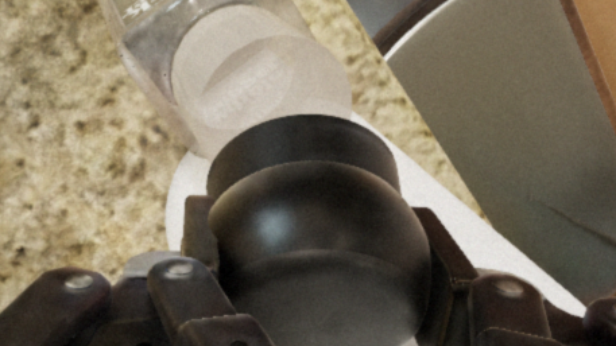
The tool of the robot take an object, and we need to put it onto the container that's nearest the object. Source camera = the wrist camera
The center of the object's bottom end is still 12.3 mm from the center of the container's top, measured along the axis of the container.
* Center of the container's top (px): [275, 115]
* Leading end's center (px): [299, 185]
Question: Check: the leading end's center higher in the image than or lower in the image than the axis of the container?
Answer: Lower
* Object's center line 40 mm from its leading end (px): [312, 316]
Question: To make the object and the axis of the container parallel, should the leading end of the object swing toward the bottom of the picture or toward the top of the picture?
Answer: Down
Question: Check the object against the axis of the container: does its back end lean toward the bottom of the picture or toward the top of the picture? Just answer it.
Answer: Down
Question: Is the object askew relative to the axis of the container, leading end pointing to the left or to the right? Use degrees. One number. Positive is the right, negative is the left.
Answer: 12
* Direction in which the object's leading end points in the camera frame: [0.07, -0.75, 0.66]
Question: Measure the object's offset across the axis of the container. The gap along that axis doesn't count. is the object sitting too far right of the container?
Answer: yes
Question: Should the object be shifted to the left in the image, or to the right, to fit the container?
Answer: It should be shifted to the left.
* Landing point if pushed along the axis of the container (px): [285, 167]
